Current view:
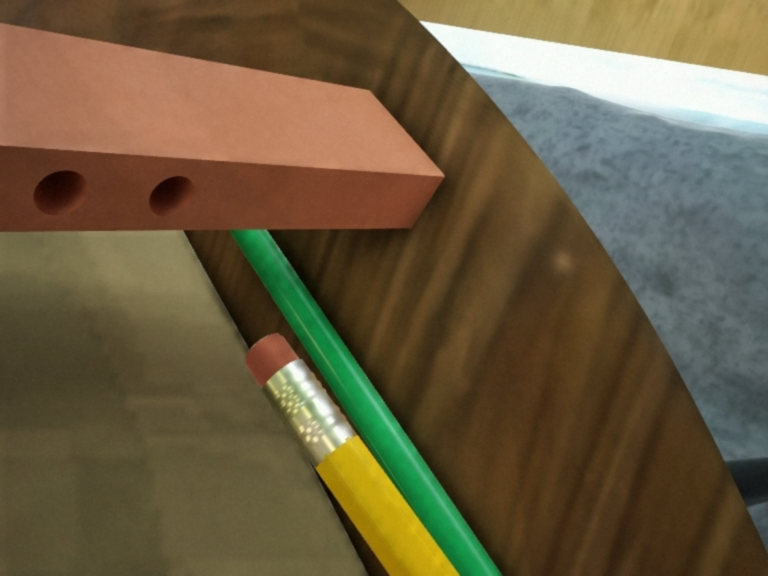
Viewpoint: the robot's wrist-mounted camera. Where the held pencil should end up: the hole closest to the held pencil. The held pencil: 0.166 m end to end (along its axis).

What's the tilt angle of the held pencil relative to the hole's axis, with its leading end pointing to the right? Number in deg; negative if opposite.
-5.3
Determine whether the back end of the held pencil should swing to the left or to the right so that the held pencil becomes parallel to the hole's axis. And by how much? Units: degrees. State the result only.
5.3° left
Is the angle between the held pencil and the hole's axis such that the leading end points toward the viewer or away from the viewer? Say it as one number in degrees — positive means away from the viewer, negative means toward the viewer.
-12.3
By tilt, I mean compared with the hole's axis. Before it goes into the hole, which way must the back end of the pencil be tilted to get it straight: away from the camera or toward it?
The back end must be tilted 12.3° toward the camera.
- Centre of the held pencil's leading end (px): [260, 345]
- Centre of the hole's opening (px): [172, 196]
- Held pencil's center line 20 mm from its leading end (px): [343, 460]
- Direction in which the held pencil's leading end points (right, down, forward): [-0.60, -0.75, 0.26]
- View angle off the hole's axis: 46.4°
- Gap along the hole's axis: 33 mm
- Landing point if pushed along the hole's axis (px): [173, 194]
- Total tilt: 13.4°
